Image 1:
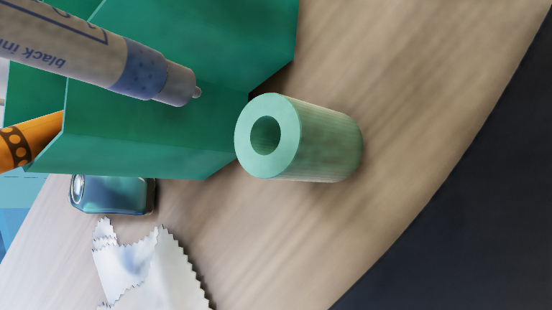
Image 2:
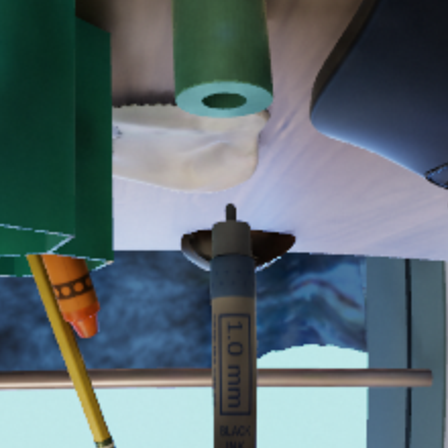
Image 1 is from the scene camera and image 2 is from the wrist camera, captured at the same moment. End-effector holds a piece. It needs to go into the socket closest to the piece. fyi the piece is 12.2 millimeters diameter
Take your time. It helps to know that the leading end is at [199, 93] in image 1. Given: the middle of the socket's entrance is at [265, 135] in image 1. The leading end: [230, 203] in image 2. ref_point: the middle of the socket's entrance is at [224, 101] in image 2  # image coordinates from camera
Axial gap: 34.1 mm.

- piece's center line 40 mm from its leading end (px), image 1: [50, 39]
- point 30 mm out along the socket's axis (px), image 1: [196, 123]
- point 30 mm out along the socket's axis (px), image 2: [228, 196]
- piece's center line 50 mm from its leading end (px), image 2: [234, 386]
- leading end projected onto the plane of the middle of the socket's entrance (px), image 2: [224, 89]
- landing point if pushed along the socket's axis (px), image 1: [278, 113]
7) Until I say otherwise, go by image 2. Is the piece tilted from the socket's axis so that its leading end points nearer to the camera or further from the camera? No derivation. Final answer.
further
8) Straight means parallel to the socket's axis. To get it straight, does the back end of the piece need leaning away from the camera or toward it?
Away from the camera
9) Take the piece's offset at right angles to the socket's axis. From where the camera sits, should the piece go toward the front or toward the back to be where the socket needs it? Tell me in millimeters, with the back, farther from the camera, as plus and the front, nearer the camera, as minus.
+8.9 mm
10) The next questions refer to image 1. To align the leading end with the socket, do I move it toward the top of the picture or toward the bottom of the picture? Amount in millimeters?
down, 8.1 mm
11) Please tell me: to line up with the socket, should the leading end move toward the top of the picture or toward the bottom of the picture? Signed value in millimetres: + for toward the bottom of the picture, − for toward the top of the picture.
8.1
